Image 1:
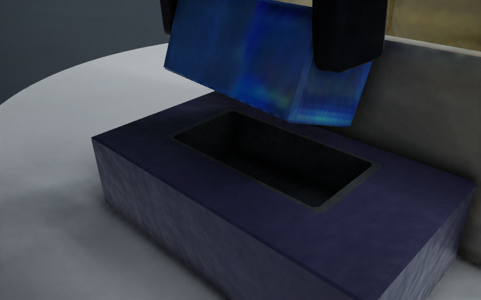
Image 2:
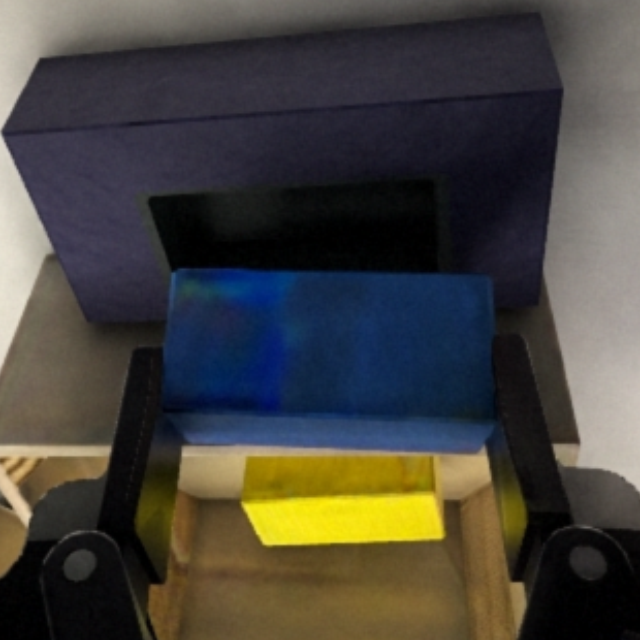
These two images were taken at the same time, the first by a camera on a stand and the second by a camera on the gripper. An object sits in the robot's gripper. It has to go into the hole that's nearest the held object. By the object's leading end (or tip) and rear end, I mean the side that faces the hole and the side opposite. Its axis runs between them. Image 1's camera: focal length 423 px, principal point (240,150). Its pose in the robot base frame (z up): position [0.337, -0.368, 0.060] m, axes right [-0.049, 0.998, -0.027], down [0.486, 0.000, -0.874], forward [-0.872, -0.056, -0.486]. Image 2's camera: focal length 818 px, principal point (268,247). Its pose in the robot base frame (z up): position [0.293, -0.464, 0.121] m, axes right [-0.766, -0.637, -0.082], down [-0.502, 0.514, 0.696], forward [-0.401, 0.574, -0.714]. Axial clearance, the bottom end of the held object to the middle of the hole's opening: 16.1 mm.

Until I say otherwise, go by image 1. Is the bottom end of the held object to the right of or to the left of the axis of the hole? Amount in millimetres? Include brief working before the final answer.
Leading end at (249,96), hole at (265,149)
Gap along the axis ≈ 16.1 mm
Pushed straight in, it lands at (250,141)
Its miss has a component of 15.3 px left
Scale that way ≈ 3.06 px/mm
Offset = 15.3 / 3.06 = 5.0 mm
=> Left, 5.0 mm
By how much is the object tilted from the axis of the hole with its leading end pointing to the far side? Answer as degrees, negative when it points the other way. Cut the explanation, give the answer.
-15
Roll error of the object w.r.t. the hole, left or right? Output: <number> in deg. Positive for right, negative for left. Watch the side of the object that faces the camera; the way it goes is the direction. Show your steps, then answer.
Across its leading end, its midline runs from (194,73) to (323,126)
Matched to the hole, that would run from (189,72) to (328,126)
So it's rolled about 4° left
=> -4
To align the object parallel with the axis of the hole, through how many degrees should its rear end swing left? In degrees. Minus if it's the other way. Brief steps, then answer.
Leading end at (249,96)
20 mm back along its center line: (267,32)
If it were straight, that would be at (248,32)
The difference has a component of 18.5 px right
At about 3.36 px/mm, that's 18.5 / 3.36 = 5.5 mm
Its rear end leans asin(5.5 / 20) = 16° that way, so its leading end points left
=> 16
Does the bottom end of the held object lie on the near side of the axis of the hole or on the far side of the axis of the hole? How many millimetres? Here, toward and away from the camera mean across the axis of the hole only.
Far side, 6.1 mm
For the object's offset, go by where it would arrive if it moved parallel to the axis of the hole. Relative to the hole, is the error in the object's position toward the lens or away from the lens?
Away from the lens
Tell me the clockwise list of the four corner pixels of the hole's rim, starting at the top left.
(171,137), (232,110), (374,164), (316,208)
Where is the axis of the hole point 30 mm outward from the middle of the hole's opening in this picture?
(266,58)
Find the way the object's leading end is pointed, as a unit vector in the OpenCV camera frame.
[-0.26, 0.93, 0.25]
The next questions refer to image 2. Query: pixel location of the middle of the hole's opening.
(297,240)
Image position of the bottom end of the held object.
(331,297)
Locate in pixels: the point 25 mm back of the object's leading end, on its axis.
(327,421)
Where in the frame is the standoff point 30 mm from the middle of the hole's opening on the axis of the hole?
(287,349)
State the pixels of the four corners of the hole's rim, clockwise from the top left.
(145,196), (438,178), (439,281), (177,292)
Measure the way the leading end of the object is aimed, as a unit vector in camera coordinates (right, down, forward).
[0.06, -0.91, 0.41]
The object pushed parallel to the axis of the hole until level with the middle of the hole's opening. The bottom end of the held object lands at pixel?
(333,242)
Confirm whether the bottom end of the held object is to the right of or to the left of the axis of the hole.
Right
